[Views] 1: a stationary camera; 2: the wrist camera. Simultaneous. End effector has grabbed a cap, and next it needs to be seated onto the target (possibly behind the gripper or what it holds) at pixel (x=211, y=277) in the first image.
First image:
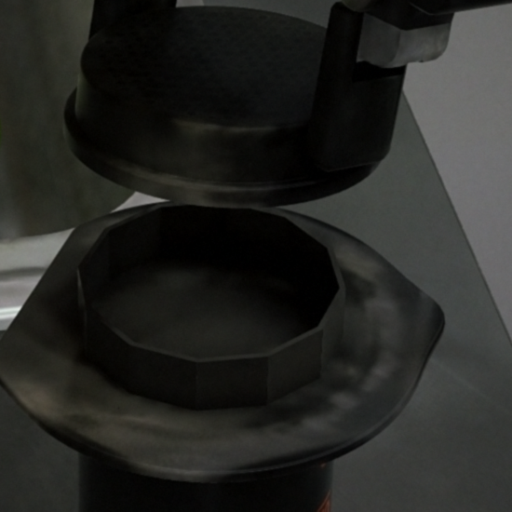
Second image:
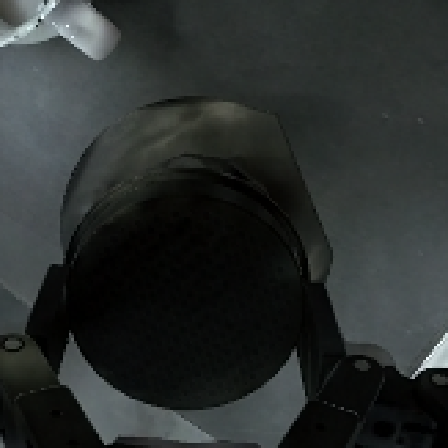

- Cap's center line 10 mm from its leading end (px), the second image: [185, 299]
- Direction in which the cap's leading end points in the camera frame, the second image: [-0.06, -0.22, 0.97]
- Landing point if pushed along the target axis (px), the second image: [195, 255]
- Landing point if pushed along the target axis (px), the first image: [220, 269]
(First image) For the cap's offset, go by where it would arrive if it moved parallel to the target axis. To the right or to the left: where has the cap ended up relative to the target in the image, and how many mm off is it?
To the right, 2.1 mm
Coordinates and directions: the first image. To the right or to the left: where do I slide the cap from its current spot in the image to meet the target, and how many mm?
To the left, 2.1 mm
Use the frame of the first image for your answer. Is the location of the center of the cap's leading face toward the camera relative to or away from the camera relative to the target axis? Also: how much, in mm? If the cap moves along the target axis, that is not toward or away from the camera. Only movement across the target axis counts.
3.3 mm away
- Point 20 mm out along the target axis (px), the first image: [213, 209]
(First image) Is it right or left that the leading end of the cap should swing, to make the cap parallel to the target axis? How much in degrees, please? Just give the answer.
2° right
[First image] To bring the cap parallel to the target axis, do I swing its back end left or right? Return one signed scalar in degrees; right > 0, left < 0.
-2
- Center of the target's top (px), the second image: [193, 245]
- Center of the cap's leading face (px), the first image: [224, 135]
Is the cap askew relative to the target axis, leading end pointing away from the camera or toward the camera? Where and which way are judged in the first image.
Toward
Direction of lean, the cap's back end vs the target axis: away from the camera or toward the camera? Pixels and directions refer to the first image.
Away
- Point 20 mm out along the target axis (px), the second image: [188, 258]
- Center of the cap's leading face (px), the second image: [186, 285]
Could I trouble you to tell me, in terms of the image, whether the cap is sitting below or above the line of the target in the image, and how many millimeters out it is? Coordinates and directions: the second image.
Below, 3.8 mm
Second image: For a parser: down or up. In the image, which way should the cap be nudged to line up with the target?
up
